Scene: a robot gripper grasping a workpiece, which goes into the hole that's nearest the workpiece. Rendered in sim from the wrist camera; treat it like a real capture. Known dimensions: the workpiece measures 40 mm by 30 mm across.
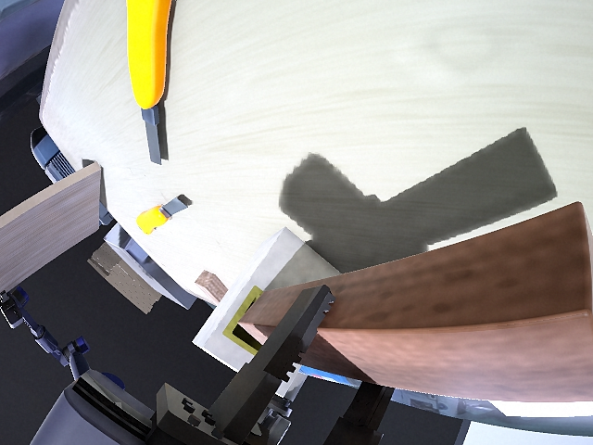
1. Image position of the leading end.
(270, 325)
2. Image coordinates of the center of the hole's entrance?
(269, 330)
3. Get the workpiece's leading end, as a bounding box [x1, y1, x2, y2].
[236, 290, 301, 358]
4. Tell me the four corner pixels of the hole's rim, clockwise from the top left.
(257, 293), (303, 327), (281, 365), (231, 333)
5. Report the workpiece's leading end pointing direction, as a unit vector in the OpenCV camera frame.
[-0.45, 0.28, 0.85]
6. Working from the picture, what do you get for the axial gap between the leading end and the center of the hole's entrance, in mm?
3.3 mm
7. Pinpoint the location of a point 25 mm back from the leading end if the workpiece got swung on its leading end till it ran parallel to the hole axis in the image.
(285, 325)
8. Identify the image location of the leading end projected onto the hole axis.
(271, 330)
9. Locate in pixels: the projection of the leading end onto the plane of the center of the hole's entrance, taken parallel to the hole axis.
(268, 325)
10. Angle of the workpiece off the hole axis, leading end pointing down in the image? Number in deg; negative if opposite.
-1
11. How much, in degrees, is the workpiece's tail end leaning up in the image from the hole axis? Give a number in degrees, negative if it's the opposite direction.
-1
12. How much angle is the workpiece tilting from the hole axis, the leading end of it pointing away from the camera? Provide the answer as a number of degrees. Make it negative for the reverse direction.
1
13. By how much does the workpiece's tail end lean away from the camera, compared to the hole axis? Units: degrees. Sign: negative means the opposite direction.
-1
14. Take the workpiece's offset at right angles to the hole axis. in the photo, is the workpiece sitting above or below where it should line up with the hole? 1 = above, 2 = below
1
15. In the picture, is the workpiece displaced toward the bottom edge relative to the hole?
No
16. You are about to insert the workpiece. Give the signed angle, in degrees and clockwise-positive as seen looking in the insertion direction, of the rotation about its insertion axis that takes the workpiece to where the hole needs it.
-7°
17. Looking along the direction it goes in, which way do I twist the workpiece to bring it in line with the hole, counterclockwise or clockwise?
Twist it 7° counterclockwise.
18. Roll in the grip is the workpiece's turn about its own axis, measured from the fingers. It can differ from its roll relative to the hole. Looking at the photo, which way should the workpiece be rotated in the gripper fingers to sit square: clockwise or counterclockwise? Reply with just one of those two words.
counterclockwise
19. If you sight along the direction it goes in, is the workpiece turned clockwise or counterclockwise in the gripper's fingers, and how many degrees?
Clockwise, 6 degrees
